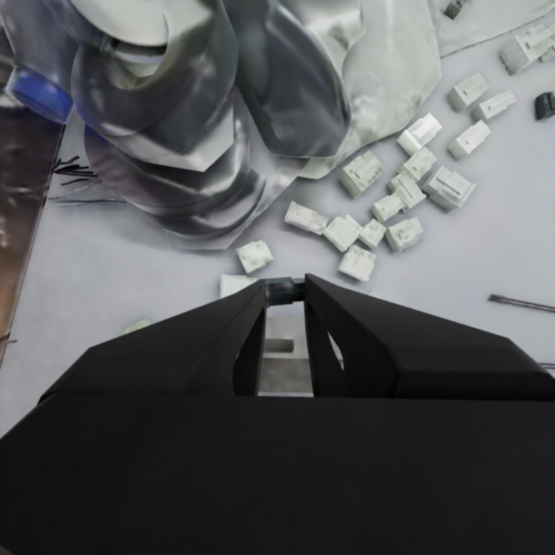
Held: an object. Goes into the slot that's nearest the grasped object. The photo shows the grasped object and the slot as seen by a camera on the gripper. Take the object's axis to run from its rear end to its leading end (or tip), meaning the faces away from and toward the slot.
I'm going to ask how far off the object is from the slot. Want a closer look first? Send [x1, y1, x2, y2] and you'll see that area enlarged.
[230, 270, 330, 370]
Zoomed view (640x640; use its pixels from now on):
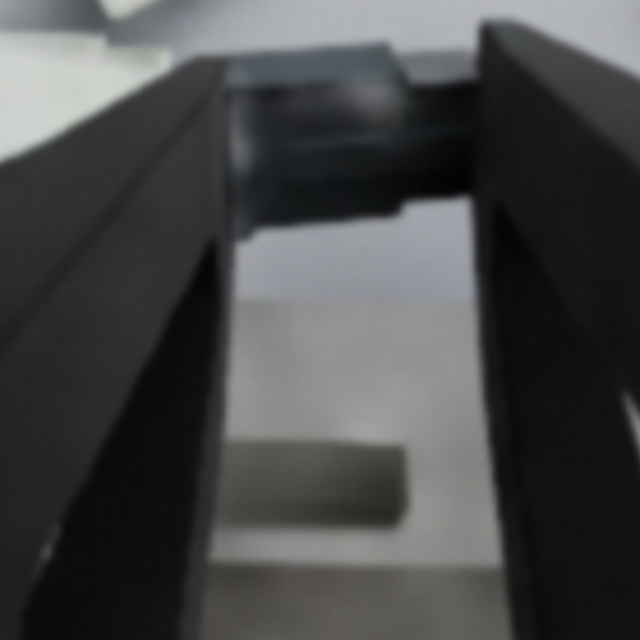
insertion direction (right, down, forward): [-0.02, 0.87, 0.50]
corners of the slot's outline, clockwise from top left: (150, 437), (405, 441), (412, 531), (138, 526)
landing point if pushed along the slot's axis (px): (339, 483)
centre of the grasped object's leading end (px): (350, 207)
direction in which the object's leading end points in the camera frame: [-0.01, 0.90, 0.43]

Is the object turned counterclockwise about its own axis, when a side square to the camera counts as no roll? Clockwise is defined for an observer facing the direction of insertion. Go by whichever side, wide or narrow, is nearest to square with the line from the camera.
yes

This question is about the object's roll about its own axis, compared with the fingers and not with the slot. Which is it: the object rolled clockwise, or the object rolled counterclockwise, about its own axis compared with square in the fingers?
counterclockwise

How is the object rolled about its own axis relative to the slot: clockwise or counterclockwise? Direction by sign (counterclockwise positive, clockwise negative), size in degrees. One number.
+11

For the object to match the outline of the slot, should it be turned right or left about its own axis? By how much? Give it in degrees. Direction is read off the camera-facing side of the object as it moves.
11° left

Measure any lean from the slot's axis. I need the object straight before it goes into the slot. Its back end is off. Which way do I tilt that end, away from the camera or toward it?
Toward the camera.

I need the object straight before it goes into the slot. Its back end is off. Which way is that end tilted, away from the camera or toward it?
Away from the camera.

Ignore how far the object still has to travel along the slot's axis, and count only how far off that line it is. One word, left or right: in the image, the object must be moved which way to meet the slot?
left
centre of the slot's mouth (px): (276, 482)
